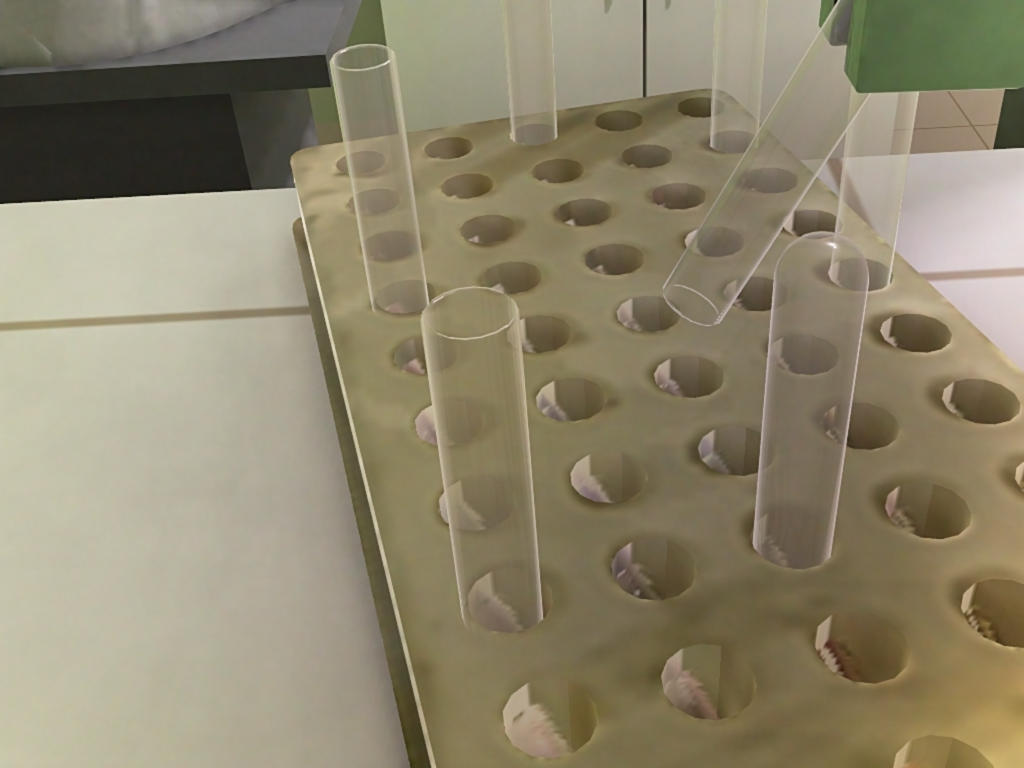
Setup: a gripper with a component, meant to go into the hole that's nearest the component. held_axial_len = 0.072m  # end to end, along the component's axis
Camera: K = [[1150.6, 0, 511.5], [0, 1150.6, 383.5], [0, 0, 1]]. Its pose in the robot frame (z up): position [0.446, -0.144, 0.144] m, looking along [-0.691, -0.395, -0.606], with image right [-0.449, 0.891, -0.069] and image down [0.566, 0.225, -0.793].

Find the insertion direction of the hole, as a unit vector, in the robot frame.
[0.00, 0.00, -1.00]
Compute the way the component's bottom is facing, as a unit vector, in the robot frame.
[0.20, -0.41, -0.89]
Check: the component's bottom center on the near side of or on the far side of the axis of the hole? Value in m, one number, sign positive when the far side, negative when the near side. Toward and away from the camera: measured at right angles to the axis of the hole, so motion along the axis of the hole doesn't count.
0.001
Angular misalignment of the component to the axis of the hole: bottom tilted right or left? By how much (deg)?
27° left
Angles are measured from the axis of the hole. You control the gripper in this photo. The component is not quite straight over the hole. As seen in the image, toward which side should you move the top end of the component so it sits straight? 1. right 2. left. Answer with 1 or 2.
2
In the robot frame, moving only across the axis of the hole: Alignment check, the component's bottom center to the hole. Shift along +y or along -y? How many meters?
0.000 m
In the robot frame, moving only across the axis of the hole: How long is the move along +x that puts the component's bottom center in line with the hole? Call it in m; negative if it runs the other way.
0.000
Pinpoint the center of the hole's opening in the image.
(689, 376)
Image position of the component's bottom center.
(691, 305)
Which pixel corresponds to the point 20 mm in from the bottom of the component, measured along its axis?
(752, 209)
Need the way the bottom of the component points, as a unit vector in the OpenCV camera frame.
[-0.40, 0.73, 0.56]
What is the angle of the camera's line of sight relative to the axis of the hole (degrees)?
53
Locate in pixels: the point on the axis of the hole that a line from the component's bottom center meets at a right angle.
(691, 307)
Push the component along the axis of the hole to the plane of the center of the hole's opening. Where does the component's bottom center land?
(689, 374)
